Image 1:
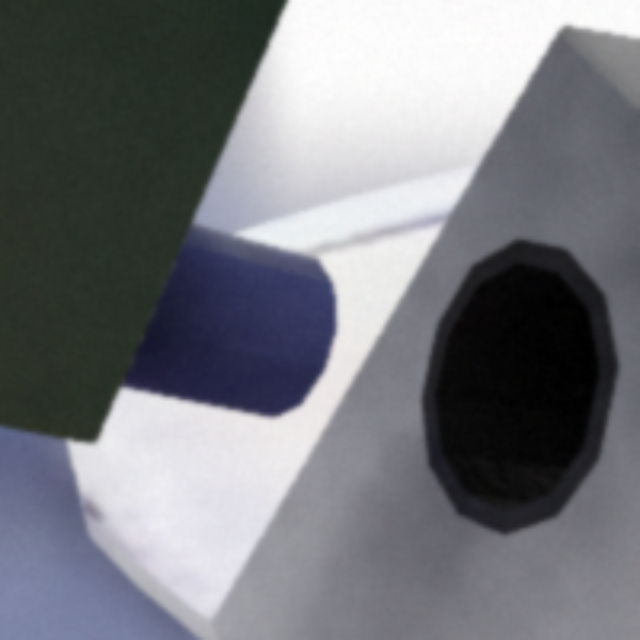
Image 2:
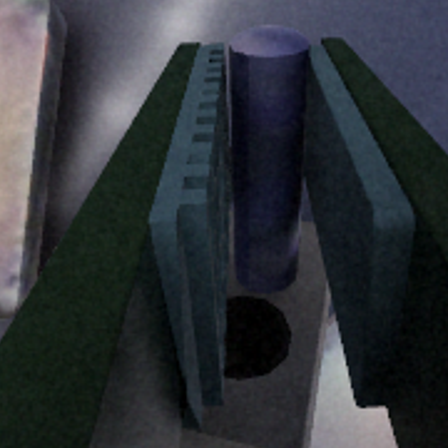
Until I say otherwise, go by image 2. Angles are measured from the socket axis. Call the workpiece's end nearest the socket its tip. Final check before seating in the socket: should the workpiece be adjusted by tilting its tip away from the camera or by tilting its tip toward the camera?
It should be adjusted by tilting its tip 4.9° toward the camera.
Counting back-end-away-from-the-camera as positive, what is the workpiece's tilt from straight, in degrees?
-4.9 degrees
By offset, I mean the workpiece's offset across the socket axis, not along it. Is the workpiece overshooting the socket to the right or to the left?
right
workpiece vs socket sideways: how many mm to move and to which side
5 mm, left
